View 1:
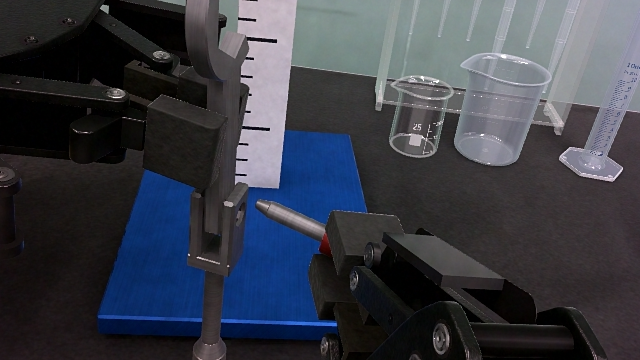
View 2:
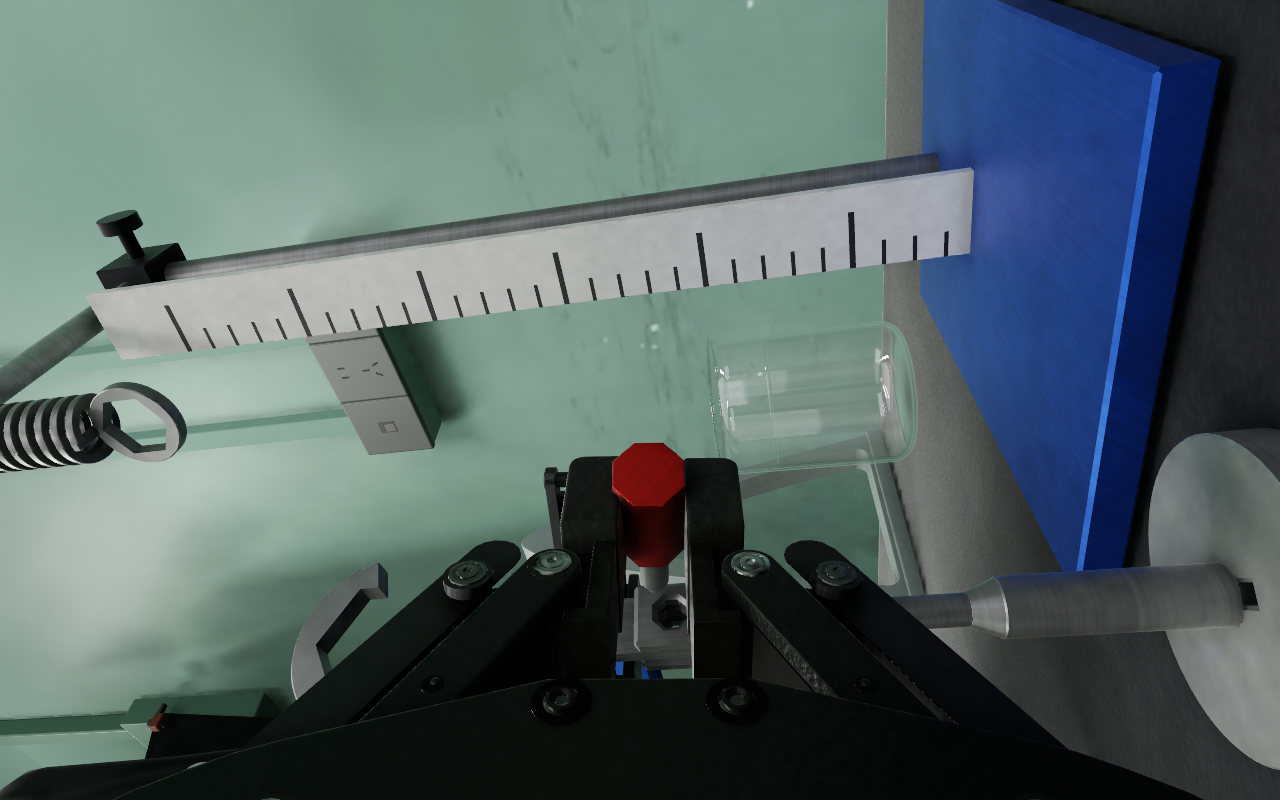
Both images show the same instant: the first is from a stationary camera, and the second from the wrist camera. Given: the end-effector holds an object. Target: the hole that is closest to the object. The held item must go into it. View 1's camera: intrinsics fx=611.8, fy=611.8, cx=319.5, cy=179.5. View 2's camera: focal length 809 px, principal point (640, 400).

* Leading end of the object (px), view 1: (256, 203)
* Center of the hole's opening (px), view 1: (240, 213)
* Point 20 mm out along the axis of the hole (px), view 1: (308, 232)
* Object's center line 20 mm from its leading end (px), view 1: (320, 232)
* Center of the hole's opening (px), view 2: (671, 611)
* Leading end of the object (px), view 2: (655, 586)
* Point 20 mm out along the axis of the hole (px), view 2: (655, 560)
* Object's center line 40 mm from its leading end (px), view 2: (649, 485)
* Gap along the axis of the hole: 3 mm
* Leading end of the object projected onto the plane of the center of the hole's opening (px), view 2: (657, 594)
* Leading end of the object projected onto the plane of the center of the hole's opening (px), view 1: (245, 200)
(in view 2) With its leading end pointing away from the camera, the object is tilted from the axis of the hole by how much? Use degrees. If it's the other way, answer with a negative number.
7.4
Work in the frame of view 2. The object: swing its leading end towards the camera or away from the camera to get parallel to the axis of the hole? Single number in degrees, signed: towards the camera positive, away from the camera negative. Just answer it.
7.4
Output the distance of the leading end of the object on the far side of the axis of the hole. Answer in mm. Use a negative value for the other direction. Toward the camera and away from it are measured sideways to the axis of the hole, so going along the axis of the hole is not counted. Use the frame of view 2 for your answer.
4
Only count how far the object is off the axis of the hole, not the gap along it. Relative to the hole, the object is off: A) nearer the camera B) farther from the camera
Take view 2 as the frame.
B
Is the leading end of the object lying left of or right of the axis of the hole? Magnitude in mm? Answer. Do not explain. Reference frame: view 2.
Left, 1 mm
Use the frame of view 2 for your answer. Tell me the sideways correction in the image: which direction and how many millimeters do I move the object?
Right, 1 mm
